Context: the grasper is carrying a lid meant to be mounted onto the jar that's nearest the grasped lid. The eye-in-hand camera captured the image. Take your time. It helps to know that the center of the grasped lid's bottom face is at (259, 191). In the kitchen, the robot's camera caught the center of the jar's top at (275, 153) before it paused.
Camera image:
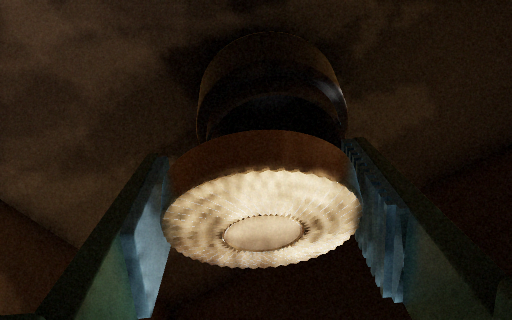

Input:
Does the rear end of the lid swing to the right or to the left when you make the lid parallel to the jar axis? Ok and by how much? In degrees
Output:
0°

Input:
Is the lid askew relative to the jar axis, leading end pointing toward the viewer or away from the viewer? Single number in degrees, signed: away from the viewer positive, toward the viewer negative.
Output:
-15

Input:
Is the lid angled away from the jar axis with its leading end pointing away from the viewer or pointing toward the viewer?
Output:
toward

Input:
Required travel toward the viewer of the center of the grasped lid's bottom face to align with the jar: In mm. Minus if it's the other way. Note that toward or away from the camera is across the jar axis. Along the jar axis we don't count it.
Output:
-4.2
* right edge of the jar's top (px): (345, 146)
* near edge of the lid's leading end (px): (251, 129)
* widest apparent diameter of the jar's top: 141 px
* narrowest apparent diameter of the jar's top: 111 px
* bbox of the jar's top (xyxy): [205, 92, 345, 202]
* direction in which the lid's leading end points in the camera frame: [-0.06, -0.80, 0.60]

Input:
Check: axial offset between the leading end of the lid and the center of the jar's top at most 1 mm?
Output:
no
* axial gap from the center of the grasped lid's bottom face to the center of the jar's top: 22.4 mm
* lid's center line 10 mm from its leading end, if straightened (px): (261, 216)
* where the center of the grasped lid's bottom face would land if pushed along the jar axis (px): (256, 144)
